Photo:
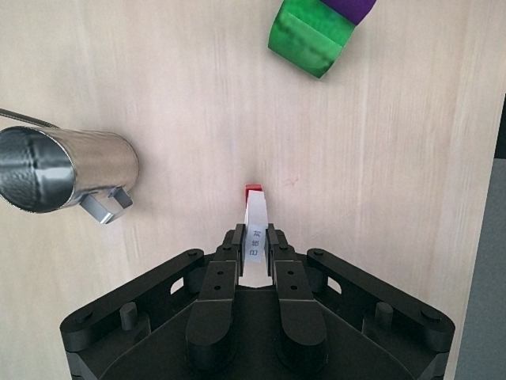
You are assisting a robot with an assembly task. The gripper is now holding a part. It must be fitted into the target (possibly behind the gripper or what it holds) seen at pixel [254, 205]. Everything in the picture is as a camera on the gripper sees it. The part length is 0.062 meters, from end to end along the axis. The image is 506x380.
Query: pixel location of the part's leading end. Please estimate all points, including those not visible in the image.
(253, 206)

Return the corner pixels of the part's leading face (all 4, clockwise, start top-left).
(248, 189), (263, 191), (258, 221), (244, 219)

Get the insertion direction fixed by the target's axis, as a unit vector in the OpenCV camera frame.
[-0.01, -0.20, 0.98]

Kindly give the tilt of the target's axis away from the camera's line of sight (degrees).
16

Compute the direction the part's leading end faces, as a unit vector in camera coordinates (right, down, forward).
[-0.01, -0.38, 0.92]

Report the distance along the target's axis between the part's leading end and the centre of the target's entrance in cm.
Can't tell exactly from this far: probably 0.00 to 1.10 cm. A closer look would settle it.

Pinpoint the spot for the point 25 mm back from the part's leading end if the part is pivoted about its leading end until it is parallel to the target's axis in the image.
(254, 213)

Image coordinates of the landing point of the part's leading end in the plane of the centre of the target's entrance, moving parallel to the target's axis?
(253, 205)

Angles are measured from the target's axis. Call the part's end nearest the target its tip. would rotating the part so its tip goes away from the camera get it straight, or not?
yes

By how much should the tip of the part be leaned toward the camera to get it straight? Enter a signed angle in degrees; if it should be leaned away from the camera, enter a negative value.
-11°

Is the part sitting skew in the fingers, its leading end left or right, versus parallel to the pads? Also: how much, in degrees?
1° left

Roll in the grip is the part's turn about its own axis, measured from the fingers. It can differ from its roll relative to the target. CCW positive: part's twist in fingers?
-8°

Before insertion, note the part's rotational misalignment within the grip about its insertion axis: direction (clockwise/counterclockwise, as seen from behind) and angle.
Clockwise, 8°

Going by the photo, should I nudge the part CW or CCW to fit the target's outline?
Nudge it 9° CCW.

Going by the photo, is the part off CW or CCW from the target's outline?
It's off 9° CW.
